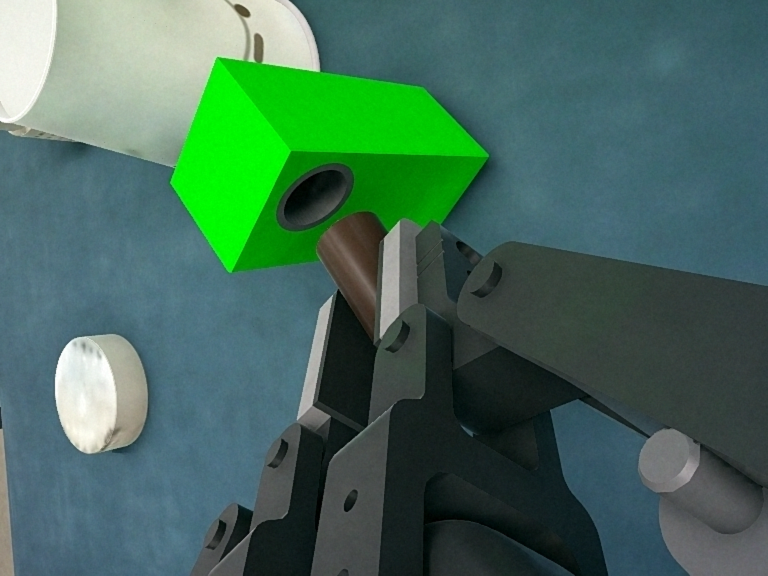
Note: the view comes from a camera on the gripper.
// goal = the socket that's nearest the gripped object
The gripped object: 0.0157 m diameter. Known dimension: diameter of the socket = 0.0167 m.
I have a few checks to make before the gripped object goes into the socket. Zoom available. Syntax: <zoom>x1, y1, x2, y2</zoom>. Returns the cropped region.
<zoom>210, 110, 420, 320</zoom>
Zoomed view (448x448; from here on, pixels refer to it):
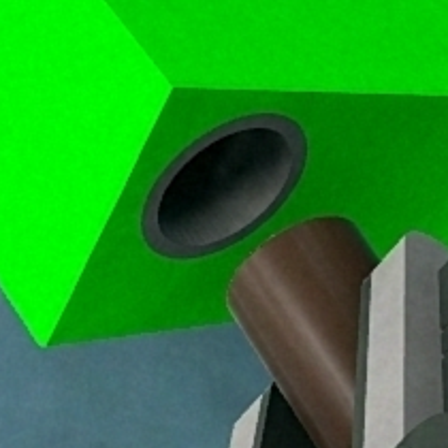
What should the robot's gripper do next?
Tilt the gripped object's back end 4° right, pivoting on its leading end. Move the gripped object 0.0009 m away from the camera. Then guide it straight in.
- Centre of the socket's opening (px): (226, 188)
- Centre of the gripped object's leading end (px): (293, 268)
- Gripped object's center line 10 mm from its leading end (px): (341, 341)
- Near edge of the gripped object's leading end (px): (269, 236)
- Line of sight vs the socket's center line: 57°
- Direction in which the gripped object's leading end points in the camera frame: [-0.50, -0.77, 0.40]
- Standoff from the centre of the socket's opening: 0.0132 m
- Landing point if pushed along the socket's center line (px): (226, 182)
